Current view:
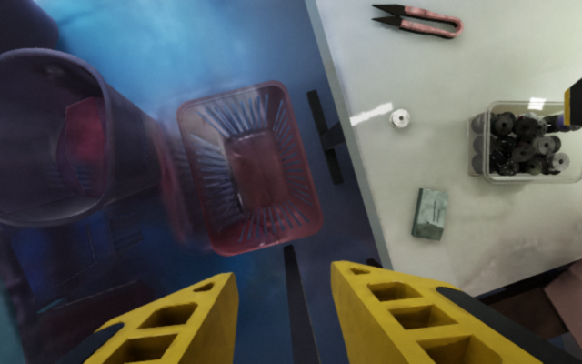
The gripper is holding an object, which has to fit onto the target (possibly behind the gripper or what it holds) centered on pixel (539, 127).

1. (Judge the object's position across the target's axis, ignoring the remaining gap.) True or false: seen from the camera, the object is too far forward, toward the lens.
True

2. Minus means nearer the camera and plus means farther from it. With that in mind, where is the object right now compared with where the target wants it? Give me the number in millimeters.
-5.3 mm

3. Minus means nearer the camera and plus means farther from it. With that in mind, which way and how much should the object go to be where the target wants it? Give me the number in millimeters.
+5.3 mm
